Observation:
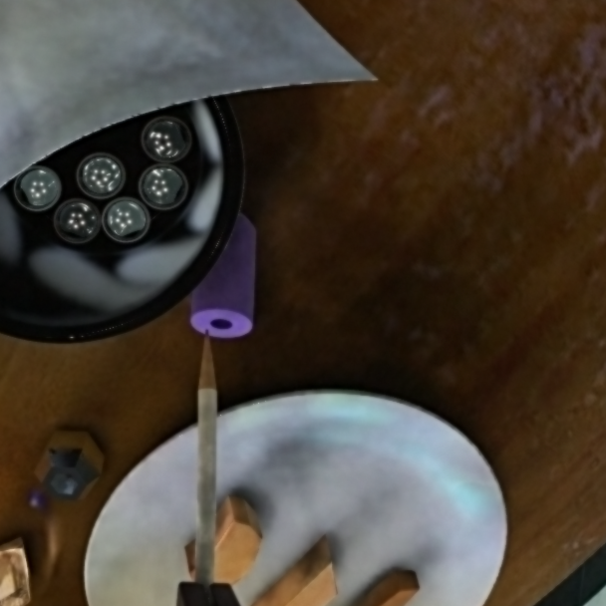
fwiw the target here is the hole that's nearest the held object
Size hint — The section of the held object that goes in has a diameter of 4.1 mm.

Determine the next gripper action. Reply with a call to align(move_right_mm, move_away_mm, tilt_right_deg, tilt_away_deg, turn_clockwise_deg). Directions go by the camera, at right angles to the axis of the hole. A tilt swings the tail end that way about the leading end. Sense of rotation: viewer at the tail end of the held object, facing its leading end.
align(4.5, 4.0, -5, -3, 0)
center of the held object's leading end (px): (207, 329)
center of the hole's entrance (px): (221, 324)
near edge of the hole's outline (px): (221, 319)
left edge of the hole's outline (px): (210, 323)
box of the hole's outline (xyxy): [210, 319, 232, 329]
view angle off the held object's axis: 67 degrees
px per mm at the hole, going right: 3.0
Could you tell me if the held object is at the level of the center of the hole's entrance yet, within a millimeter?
no
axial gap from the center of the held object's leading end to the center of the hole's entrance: 5 mm
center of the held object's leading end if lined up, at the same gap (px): (220, 336)
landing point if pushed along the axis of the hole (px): (207, 317)
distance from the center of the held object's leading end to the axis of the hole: 6 mm
